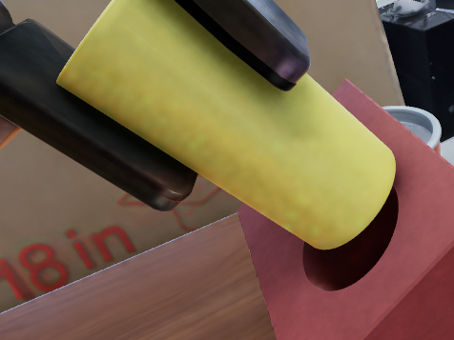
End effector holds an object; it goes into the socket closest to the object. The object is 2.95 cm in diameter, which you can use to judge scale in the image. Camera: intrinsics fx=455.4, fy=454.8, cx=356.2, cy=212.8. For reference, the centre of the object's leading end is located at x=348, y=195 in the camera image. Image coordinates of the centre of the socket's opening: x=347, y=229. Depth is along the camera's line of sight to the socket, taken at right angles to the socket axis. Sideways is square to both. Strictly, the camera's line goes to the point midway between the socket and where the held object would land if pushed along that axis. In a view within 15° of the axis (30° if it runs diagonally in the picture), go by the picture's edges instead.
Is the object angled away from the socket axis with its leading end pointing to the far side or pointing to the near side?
Near side

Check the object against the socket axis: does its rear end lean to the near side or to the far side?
Far side

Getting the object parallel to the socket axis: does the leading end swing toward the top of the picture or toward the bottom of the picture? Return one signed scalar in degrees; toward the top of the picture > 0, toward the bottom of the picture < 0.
+2

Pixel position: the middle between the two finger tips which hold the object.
x=239, y=127

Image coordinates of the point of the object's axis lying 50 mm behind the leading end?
x=158, y=50

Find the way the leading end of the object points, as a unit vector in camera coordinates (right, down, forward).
[0.67, 0.50, 0.54]

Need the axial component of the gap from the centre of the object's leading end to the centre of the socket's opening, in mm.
3.9 mm

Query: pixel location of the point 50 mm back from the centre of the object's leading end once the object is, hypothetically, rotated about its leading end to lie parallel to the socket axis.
x=153, y=60

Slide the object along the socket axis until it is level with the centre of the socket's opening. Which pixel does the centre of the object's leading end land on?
x=358, y=202

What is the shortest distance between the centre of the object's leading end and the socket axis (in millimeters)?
7.3 mm
